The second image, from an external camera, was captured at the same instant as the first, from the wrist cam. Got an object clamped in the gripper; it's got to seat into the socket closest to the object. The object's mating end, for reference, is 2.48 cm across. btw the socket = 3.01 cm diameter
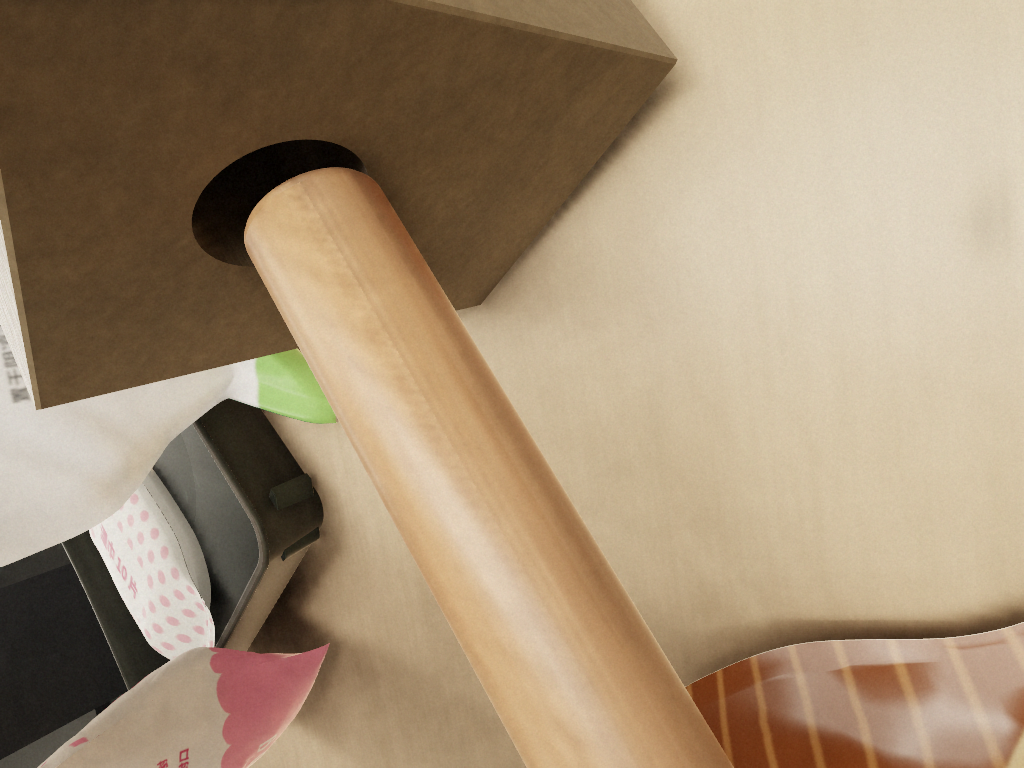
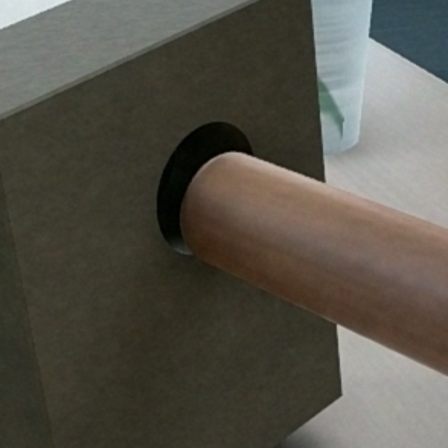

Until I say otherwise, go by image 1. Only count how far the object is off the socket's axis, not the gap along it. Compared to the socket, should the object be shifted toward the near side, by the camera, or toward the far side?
Toward the near side, 1 mm.
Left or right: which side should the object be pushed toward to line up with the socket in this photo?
left
